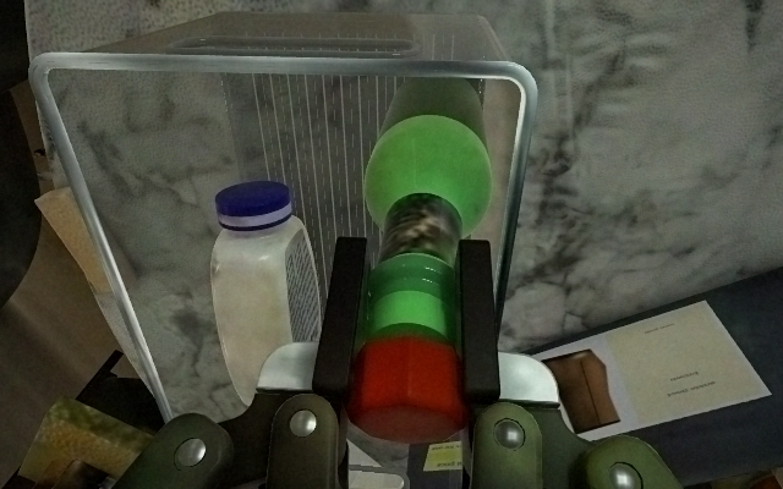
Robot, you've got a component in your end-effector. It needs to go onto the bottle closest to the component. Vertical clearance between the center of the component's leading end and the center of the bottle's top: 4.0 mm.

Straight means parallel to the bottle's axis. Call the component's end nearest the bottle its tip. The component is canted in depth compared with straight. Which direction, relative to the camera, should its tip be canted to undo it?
Away from the camera
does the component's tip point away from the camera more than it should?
no
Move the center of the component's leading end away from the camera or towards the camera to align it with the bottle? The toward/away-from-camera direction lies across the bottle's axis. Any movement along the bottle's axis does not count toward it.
Away
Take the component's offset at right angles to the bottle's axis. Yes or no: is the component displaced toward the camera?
Yes
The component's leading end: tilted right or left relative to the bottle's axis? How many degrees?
4° left
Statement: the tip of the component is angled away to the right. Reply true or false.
false
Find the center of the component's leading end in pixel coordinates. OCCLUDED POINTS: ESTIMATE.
[408, 363]
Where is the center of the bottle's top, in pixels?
[409, 359]
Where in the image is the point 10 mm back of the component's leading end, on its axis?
[407, 409]
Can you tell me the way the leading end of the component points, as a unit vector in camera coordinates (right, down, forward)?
[0.06, -0.76, 0.65]
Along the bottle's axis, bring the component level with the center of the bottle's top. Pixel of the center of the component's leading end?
[410, 350]
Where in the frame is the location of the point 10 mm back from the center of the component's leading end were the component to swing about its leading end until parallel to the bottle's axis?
[404, 400]
